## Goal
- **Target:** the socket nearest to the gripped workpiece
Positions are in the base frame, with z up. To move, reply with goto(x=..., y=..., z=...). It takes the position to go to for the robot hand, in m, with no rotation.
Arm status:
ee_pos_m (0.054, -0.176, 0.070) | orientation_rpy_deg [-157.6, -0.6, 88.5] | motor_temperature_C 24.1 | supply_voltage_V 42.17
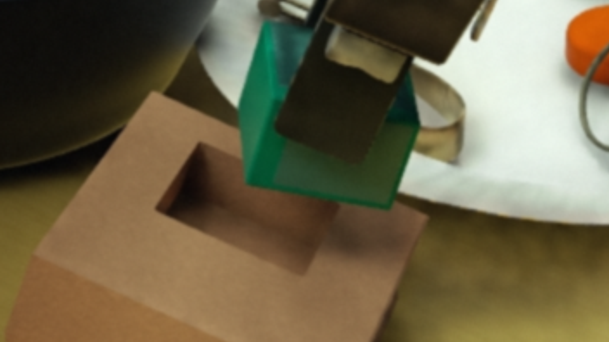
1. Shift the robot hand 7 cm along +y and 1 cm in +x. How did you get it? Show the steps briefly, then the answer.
Now at (0.054, -0.176, 0.070)
Move by (0.010, 0.070, 0.000)
x: 0.054 + 0.010 = 0.064
y: -0.176 + 0.070 = -0.106
z: 0.070 + 0.000 = 0.070
Answer: goto(x=0.064, y=-0.106, z=0.070)
